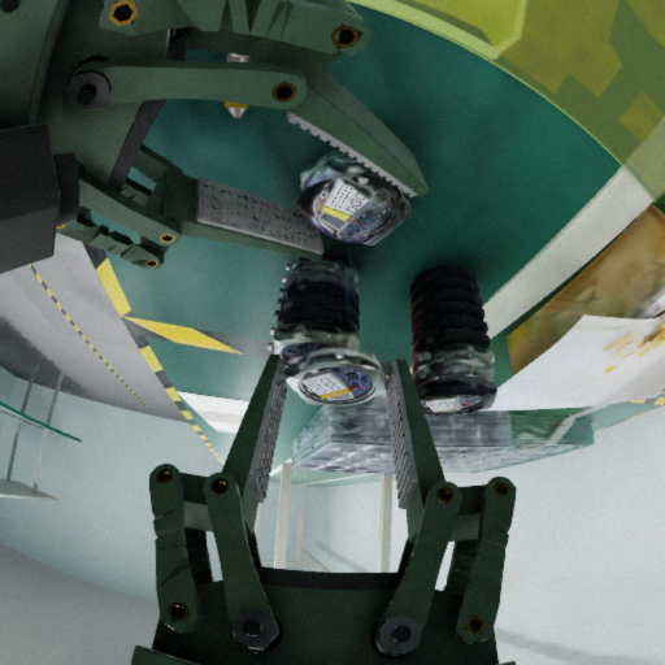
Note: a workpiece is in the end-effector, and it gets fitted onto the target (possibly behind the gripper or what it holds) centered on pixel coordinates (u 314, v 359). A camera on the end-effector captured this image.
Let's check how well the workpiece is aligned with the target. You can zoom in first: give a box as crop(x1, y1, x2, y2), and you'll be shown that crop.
crop(230, 280, 450, 500)
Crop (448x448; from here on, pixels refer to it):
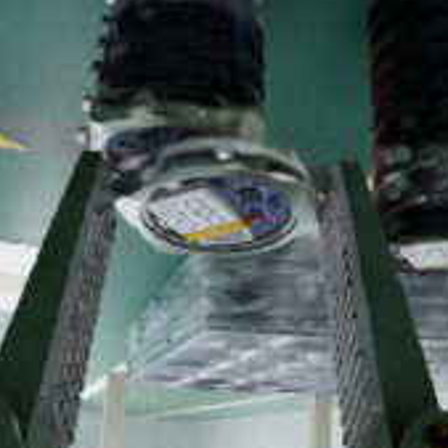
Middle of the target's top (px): [173, 162]
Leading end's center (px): [220, 185]
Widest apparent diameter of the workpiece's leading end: 175 px
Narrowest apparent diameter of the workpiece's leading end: 92 px
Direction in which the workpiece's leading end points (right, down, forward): [0.04, -0.78, 0.62]
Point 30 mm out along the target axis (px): [163, 279]
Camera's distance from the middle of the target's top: 16.9 cm
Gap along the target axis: 5.5 mm
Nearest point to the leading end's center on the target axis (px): [171, 182]
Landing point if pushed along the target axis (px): [221, 164]

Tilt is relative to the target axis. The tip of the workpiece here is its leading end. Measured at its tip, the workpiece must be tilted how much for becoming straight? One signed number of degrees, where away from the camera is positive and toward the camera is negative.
-10°

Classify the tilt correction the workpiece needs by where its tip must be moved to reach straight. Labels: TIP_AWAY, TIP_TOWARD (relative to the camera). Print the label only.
TIP_TOWARD
